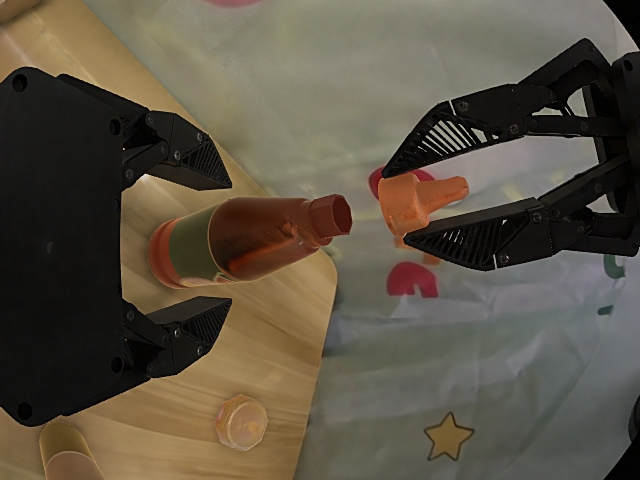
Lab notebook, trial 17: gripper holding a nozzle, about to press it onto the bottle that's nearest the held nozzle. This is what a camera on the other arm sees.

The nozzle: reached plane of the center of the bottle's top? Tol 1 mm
No
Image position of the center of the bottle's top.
[342, 214]
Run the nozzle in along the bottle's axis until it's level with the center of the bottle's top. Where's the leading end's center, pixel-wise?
[343, 217]
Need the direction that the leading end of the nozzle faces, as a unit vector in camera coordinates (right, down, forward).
[-0.82, 0.22, 0.53]
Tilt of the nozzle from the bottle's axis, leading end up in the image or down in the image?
Down
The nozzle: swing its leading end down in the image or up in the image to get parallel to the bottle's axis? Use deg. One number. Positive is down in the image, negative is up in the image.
-4
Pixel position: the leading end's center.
[390, 207]
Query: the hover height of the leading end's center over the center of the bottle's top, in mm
29 mm
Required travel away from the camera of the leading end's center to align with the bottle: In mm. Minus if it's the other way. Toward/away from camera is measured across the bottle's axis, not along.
0
